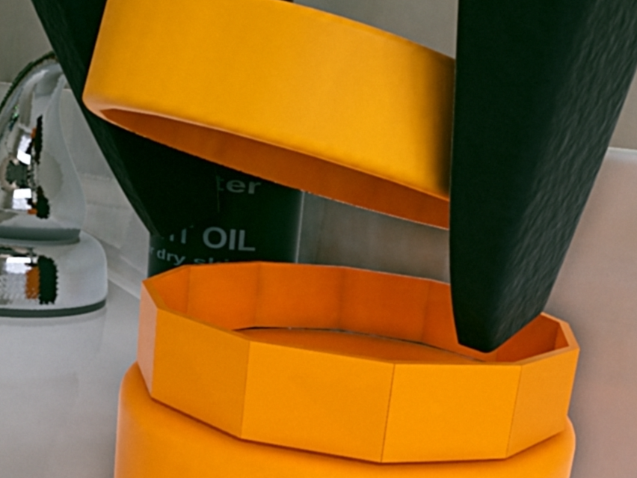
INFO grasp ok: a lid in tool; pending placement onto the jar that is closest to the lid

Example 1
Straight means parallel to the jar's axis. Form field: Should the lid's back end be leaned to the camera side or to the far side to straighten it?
The back end should be leaned 8° to the camera side.

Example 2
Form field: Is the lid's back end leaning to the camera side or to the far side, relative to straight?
The back end leans 8° to the far side.

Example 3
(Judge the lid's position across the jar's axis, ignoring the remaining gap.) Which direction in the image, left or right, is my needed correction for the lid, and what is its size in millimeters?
Right, 10 mm

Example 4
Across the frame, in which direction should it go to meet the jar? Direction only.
right

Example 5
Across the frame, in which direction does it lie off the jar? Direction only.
left

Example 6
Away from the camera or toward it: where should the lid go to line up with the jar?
Toward it

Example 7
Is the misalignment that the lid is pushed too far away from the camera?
Yes

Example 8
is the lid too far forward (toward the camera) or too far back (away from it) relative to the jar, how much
too far back, 10 mm

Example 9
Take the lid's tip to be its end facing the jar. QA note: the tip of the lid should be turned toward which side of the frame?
Right
